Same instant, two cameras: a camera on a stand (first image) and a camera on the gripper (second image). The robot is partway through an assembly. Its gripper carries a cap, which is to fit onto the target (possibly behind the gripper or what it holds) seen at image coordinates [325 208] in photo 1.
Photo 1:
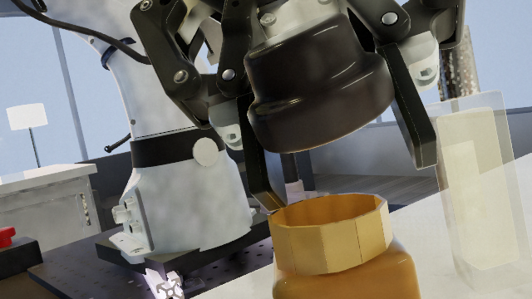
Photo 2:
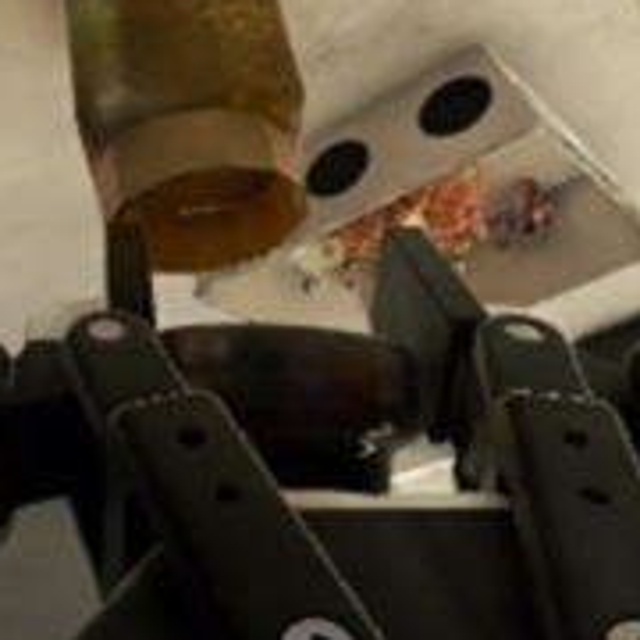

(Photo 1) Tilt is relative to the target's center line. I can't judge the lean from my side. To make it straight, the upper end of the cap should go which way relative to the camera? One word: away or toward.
away

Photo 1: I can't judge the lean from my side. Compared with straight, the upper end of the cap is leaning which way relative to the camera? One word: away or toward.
toward

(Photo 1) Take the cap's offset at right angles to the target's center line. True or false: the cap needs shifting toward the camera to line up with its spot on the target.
True

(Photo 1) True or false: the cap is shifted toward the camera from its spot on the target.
False

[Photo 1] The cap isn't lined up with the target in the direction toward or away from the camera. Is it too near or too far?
Too far

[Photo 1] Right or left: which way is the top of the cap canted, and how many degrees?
Left, 12 degrees

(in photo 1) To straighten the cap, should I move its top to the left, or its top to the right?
Top to the right

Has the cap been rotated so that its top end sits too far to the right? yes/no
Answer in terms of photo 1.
no

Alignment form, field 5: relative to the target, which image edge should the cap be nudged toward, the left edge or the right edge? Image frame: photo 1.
Left edge

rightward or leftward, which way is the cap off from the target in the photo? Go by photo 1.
rightward

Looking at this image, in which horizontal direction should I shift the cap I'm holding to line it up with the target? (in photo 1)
To the left.
